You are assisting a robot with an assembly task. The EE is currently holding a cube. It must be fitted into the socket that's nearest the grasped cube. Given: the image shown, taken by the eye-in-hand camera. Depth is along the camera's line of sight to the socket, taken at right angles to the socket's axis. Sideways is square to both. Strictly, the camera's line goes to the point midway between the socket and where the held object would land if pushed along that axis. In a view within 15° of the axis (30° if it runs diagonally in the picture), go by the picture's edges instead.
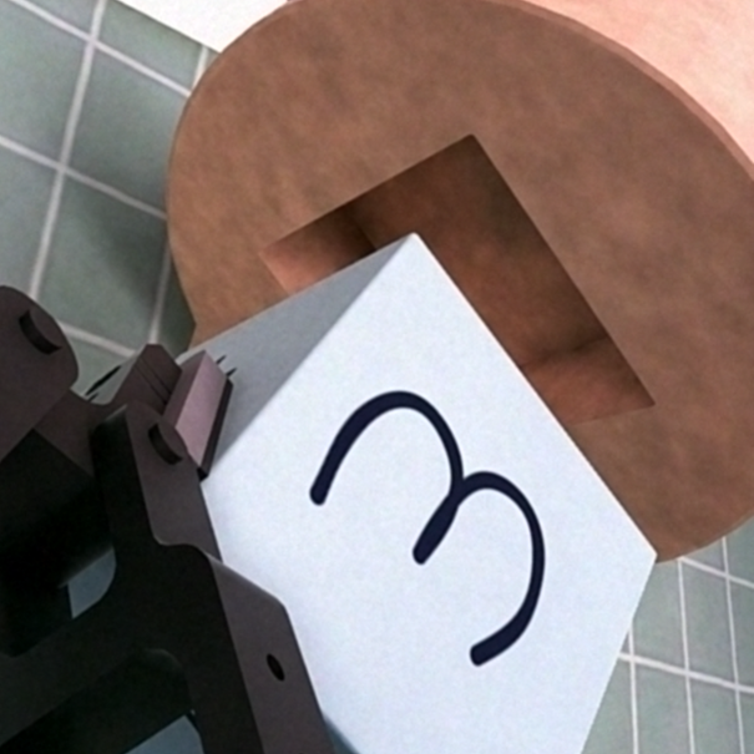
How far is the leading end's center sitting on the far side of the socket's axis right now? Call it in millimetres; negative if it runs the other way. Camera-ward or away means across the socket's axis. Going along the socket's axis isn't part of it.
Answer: -12.9

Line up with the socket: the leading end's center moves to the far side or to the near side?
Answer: far side

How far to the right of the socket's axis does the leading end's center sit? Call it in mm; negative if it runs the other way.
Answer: 7.0

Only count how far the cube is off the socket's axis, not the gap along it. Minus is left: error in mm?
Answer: 7.0 mm

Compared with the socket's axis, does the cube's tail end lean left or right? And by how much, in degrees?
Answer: 0°

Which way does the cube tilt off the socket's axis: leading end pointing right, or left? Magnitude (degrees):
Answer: 0°

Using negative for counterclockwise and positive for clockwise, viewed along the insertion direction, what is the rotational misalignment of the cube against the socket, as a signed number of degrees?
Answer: -2°

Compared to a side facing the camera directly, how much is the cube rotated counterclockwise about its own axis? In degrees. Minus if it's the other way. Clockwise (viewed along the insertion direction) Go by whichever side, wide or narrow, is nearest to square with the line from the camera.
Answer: -26
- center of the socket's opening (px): [439, 321]
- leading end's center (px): [393, 443]
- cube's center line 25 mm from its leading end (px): [328, 537]
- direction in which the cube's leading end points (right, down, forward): [0.52, -0.56, 0.64]
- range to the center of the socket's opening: 22.9 cm
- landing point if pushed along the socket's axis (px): [490, 305]
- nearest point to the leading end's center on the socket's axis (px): [339, 454]
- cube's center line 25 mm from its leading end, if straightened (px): [328, 536]
